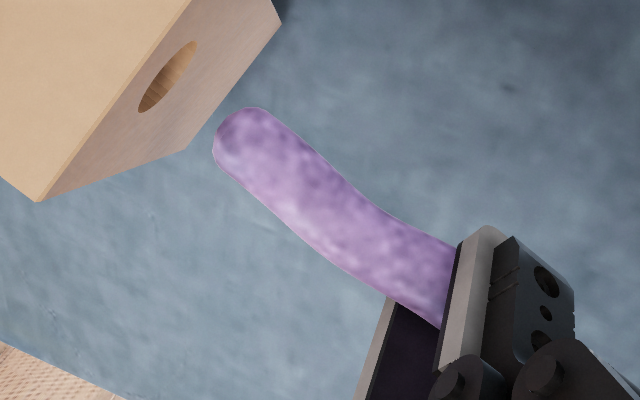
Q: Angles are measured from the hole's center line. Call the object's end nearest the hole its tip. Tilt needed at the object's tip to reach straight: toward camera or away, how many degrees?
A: Away, 4°

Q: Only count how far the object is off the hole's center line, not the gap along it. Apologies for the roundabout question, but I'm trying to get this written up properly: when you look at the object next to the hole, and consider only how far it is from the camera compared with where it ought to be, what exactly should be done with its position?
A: Move it closer to the camera

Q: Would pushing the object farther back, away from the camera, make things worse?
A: Yes
